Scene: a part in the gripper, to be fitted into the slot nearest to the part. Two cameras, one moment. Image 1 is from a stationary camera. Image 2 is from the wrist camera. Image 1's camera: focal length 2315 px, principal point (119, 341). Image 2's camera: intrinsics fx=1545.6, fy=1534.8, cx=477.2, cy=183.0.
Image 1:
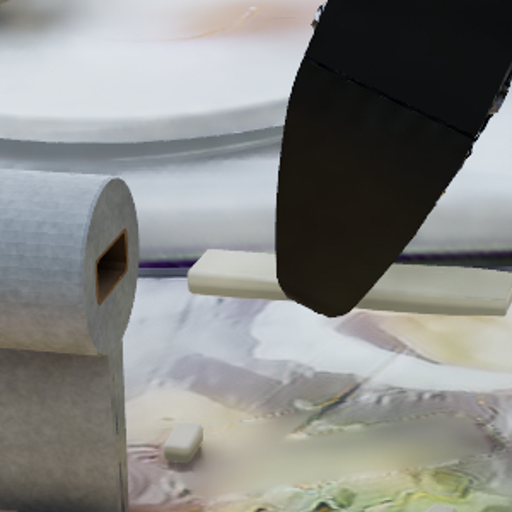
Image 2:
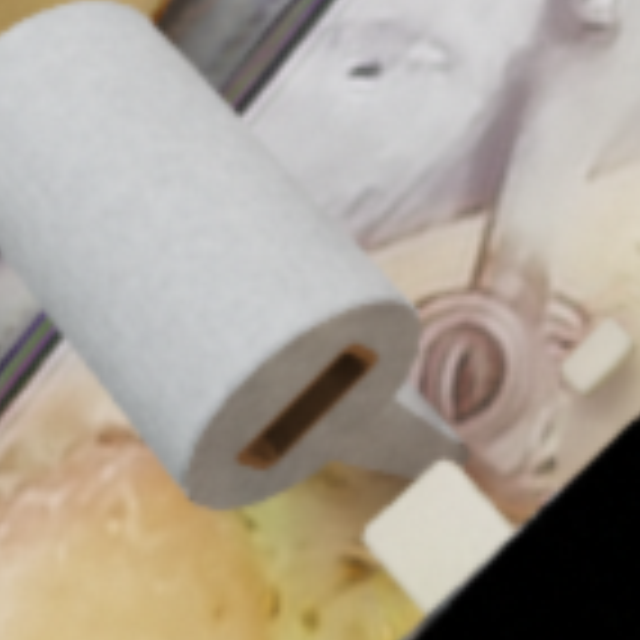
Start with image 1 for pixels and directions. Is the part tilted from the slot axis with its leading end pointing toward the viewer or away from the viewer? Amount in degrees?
away, 0.6 degrees
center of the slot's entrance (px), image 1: (112, 266)
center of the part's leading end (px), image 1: (195, 270)
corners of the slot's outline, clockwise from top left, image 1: (124, 230), (126, 269), (99, 302), (96, 262)
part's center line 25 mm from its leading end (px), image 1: (344, 282)
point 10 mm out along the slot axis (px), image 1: (169, 270)
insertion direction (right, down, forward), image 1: [-0.95, -0.08, 0.30]
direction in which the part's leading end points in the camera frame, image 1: [-0.95, -0.09, 0.31]
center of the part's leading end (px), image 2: (405, 495)
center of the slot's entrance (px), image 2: (309, 407)
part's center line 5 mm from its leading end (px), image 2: (436, 533)
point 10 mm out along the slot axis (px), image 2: (368, 477)
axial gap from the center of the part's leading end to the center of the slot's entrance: 1.40 cm
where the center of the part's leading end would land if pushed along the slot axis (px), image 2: (321, 397)
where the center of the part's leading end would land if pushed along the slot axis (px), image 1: (115, 265)
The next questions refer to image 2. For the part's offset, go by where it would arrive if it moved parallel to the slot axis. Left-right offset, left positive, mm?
-1.6 mm
